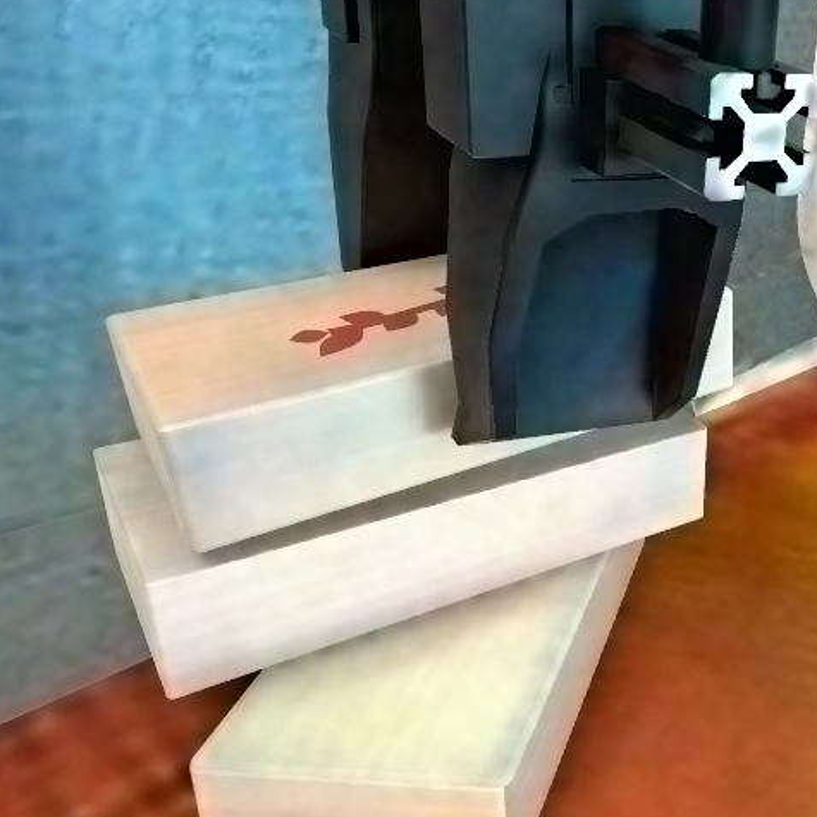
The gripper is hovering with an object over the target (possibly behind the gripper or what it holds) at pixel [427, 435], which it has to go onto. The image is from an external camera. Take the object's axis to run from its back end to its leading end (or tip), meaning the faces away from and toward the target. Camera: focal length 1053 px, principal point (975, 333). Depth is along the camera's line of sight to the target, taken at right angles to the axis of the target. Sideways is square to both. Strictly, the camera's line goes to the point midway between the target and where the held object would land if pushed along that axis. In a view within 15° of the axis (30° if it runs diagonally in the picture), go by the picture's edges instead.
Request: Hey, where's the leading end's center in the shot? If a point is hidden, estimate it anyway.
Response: (459, 406)
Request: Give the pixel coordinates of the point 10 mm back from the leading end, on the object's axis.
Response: (449, 334)
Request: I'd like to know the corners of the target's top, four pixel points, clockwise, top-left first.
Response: (87, 442), (606, 342), (711, 429), (139, 585)
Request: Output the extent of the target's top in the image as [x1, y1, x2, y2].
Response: [87, 342, 711, 585]
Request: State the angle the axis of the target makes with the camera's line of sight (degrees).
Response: 60°
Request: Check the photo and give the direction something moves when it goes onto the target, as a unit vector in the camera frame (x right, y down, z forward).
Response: [-0.15, 0.90, 0.40]
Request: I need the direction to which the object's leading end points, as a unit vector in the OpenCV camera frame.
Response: [-0.09, 0.90, 0.43]
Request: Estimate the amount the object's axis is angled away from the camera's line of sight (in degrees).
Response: 61°
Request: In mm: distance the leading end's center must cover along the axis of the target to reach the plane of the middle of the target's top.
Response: 3 mm
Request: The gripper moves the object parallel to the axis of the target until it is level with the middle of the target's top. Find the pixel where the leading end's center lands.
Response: (460, 428)
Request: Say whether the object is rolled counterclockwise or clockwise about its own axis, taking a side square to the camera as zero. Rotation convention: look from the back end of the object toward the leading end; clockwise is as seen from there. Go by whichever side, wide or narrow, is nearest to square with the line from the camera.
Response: counterclockwise
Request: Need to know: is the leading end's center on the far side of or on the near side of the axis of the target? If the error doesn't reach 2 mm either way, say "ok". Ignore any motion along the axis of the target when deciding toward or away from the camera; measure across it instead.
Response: ok
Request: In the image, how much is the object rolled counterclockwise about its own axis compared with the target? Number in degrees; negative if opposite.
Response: 0
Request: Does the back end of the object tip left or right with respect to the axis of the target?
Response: left
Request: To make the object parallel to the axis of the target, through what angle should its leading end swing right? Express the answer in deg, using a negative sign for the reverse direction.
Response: -4
